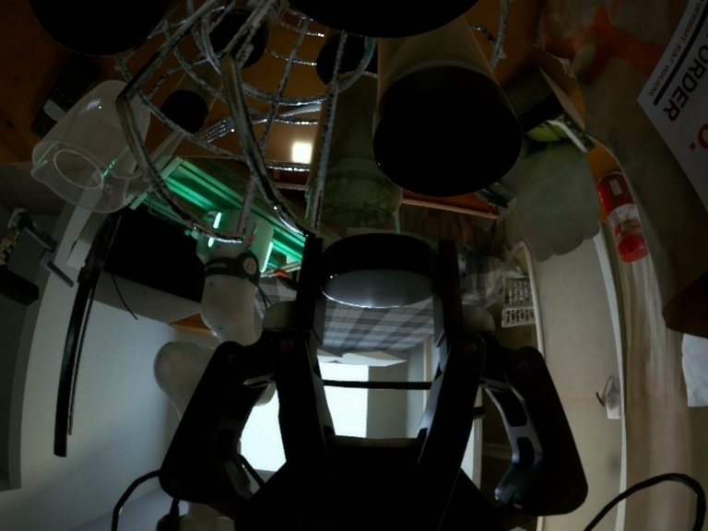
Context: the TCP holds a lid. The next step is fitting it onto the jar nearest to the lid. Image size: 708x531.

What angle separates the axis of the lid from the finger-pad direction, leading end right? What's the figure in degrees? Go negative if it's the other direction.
0
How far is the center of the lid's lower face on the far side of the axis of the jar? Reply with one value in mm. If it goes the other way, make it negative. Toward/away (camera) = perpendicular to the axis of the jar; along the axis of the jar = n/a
-1.5
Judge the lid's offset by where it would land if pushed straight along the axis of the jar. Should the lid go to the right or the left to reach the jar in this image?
The left
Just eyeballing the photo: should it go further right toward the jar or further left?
It should go further left.
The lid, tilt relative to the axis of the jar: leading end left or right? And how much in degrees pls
left, 1°
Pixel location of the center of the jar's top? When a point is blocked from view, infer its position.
(353, 205)
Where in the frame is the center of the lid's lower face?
(379, 261)
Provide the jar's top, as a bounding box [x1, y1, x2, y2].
[311, 178, 396, 227]
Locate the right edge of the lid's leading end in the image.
(436, 262)
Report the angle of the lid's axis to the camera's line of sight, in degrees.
65°
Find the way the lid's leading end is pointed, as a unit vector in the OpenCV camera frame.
[0.03, -0.92, 0.40]
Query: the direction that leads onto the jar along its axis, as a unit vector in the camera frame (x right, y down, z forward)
[0.04, -0.91, 0.41]
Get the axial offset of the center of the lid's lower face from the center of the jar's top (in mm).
26.9 mm
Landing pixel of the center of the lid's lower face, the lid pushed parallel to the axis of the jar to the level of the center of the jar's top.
(379, 204)
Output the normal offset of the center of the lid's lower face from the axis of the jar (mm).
11.4 mm
